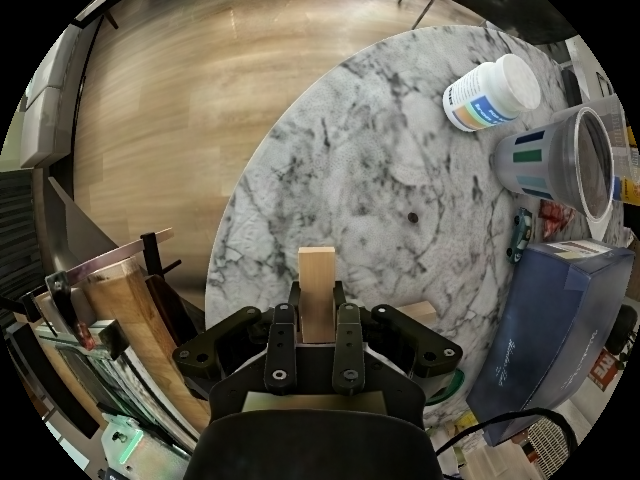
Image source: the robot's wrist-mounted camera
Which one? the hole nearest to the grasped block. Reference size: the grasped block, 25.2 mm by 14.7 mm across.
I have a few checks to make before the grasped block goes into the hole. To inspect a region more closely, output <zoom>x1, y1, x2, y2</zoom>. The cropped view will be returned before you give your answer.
<zoom>220, 210, 390, 380</zoom>
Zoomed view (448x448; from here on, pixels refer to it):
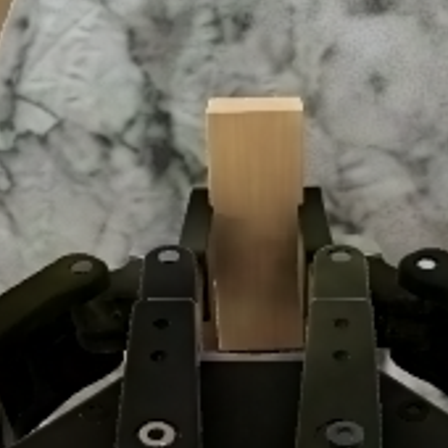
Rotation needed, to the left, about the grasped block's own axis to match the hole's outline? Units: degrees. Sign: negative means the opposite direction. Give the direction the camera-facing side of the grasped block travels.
1
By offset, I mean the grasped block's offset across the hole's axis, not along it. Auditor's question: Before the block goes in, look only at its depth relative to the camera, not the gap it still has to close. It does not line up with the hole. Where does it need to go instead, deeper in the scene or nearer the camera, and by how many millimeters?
Nearer the camera, 9.2 mm
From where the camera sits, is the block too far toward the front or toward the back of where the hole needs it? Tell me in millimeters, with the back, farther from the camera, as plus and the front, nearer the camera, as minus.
+9.2 mm
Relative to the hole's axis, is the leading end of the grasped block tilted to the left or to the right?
Right
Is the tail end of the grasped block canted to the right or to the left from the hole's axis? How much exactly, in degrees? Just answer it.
3° left
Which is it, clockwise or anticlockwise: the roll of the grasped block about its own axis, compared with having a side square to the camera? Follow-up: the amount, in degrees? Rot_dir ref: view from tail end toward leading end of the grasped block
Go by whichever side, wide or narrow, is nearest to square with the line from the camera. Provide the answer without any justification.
0°
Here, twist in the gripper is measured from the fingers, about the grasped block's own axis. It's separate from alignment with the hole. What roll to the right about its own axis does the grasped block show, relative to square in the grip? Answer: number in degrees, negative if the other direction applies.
1
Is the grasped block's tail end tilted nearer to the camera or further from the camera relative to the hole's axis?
Further
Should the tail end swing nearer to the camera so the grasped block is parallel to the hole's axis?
Yes
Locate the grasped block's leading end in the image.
(260, 336)
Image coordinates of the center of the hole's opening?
(258, 368)
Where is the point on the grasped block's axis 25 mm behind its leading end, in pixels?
(258, 269)
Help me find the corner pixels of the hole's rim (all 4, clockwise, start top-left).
(217, 350), (300, 353), (303, 386), (213, 383)
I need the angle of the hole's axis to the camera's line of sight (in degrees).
48
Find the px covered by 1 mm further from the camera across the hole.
2.1
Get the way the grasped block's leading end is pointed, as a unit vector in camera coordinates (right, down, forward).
[0.02, 0.98, 0.21]
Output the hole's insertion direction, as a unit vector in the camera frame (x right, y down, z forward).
[-0.03, 0.97, 0.24]
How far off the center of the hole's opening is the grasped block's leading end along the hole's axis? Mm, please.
5.5 mm
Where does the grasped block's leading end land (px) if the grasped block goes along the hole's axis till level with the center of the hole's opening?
(260, 349)
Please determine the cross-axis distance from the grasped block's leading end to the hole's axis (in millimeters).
9.2
